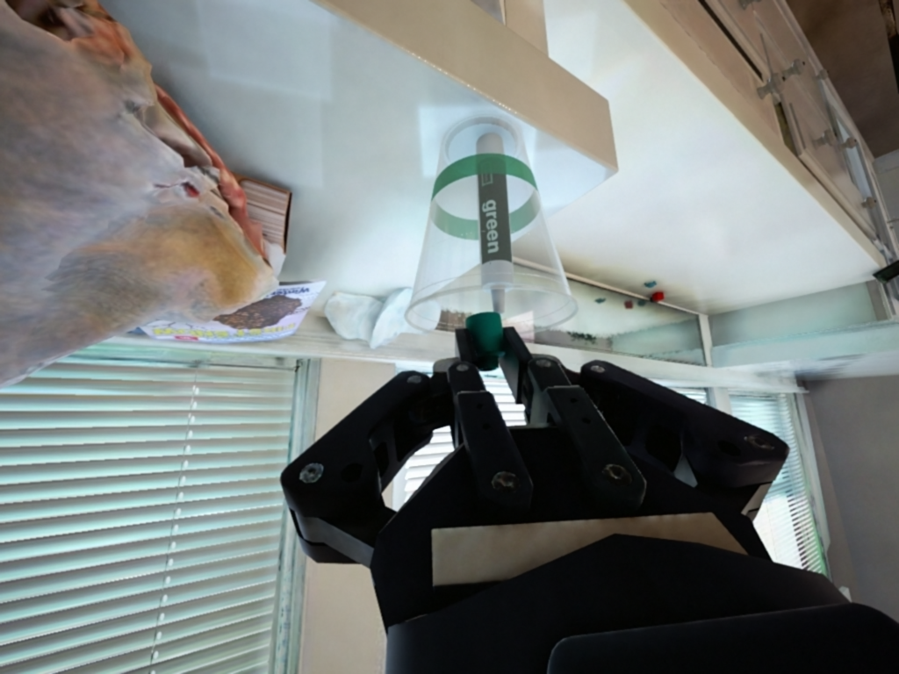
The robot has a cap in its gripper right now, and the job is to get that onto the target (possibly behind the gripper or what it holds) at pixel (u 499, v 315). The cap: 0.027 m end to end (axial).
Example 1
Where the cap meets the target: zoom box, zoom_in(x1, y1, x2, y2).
zoom_in(420, 270, 520, 370)
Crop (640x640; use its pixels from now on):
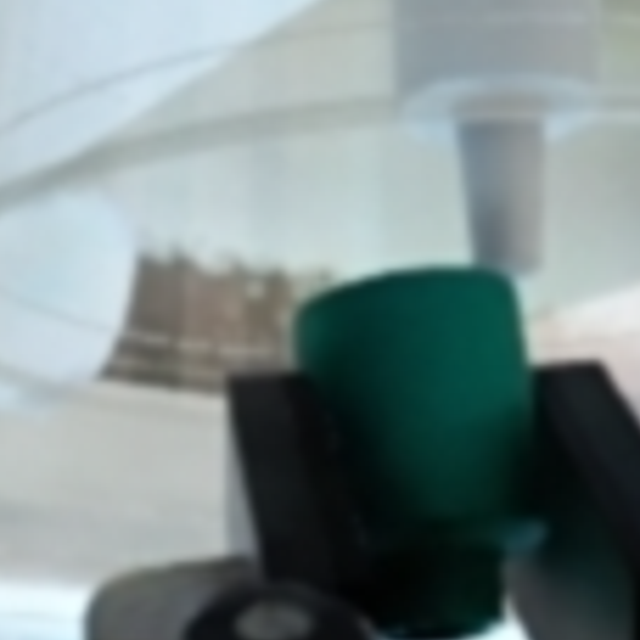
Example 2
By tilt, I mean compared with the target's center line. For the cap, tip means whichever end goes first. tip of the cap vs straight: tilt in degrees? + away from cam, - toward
+4°
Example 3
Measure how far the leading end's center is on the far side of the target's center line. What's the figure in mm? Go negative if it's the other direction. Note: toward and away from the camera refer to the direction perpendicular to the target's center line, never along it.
-8
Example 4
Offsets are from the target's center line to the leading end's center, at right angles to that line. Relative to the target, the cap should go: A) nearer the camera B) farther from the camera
B
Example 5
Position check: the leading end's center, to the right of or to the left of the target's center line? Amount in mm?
Left, 9 mm
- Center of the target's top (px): (508, 286)
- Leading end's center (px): (402, 301)
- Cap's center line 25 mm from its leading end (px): (434, 608)
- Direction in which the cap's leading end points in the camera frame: [-0.07, -0.95, 0.30]
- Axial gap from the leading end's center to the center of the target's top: 3 mm
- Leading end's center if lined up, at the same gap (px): (510, 322)
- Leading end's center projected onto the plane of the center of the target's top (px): (401, 264)
